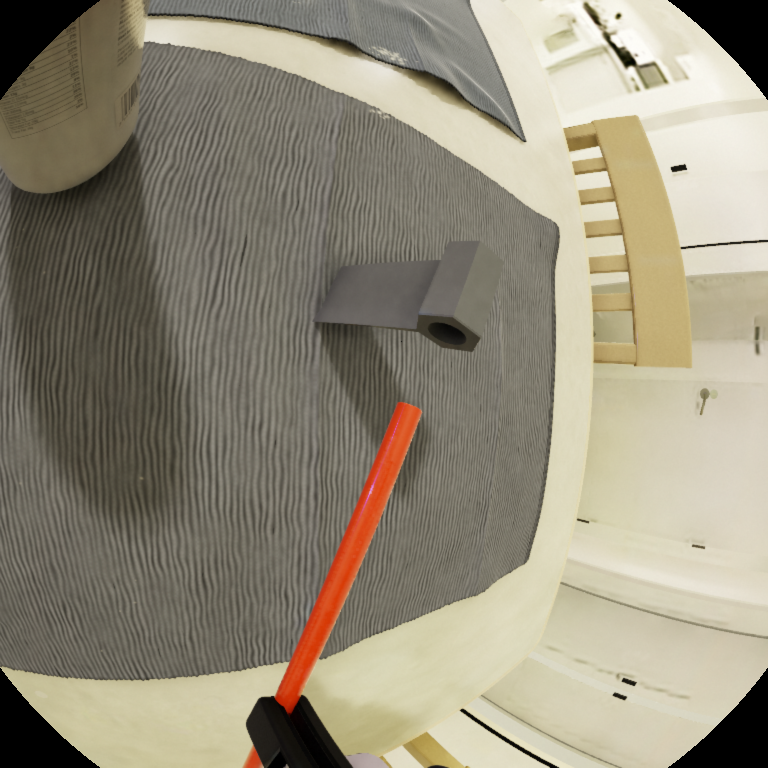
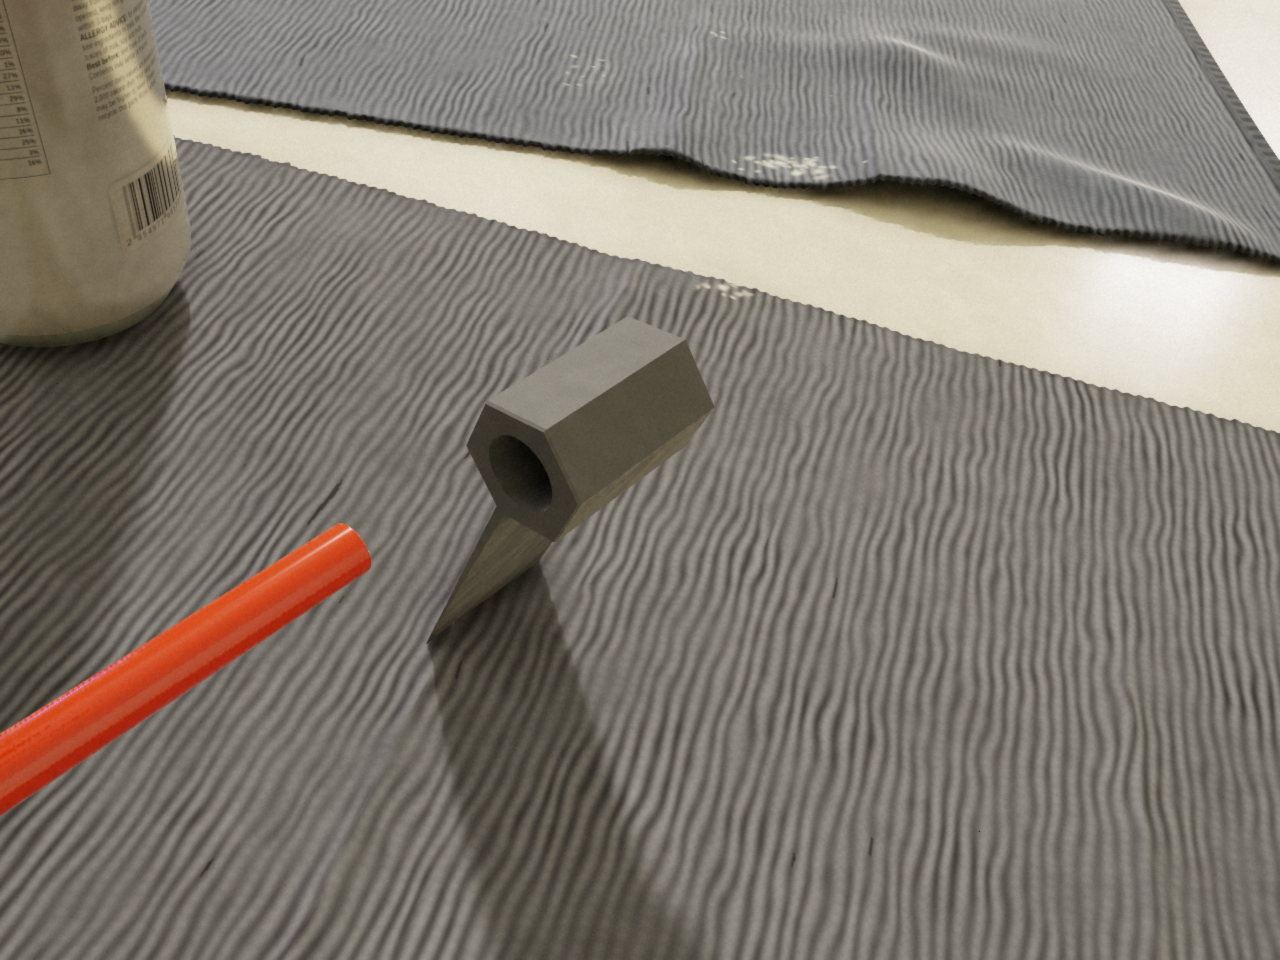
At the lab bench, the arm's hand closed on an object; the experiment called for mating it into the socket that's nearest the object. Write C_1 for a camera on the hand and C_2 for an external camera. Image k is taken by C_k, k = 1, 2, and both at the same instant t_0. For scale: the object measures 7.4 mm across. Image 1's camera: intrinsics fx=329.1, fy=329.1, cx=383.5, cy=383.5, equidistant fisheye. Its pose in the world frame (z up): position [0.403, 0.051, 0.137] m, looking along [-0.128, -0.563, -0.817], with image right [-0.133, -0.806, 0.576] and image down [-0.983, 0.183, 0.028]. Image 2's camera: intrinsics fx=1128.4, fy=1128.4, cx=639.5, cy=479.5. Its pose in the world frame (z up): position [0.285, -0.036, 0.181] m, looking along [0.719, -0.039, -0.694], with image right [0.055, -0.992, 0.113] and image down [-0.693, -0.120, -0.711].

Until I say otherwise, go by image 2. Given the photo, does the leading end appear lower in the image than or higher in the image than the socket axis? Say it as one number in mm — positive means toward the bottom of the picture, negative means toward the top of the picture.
-4.2
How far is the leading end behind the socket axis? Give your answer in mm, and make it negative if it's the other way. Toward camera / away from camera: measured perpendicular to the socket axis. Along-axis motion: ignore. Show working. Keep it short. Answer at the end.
Image 2: leading end at (353, 546), socket at (520, 474)
Image 1: leading end at (409, 407), socket at (446, 334)
Let g be the gap along the axis, d the offset away from image 2's camera, and s the offset downward in image 2
s ≈ -4.2 mm
In image 2 it looks 23.5 mm out along the axis: 0.85 g + 0.53 d + 0.01 s = 23.5
In image 1 it looks -2.3 mm across the axis (right is positive): -0.97 d + 0.25 s = -2.3
Solving: g = 26.9 mm, d = 1.3 mm
Answer: 1.3
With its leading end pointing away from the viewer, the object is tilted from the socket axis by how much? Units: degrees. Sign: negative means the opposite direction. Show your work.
Leading end at (353, 546)
30 mm back along its center line: (148, 679)
If it were straight, that would be at (147, 679)
The difference has a component of 1.0 px toward the viewer
At about 1.97 px/mm, that's 1.0 / 1.97 = 0.5 mm
Its tail end leans asin(0.5 / 30) = 1° that way, so its leading end points away from the viewer
Answer: 1
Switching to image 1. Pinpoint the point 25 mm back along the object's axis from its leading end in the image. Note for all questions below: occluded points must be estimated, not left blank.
(376, 491)
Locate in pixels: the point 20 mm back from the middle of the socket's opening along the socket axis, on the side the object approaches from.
(424, 391)
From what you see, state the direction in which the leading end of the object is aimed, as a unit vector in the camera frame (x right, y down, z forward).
[0.37, -0.90, 0.25]
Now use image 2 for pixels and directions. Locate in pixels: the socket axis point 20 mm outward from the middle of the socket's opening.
(415, 544)
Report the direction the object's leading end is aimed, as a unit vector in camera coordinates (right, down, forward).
[0.64, -0.47, 0.61]
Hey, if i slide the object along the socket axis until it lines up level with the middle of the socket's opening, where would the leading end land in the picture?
(500, 452)
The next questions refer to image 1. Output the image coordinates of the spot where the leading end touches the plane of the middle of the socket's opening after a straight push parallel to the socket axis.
(441, 326)
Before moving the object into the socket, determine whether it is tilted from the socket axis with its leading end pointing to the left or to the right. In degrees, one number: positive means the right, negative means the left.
-1
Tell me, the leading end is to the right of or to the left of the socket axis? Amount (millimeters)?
2.3 mm left
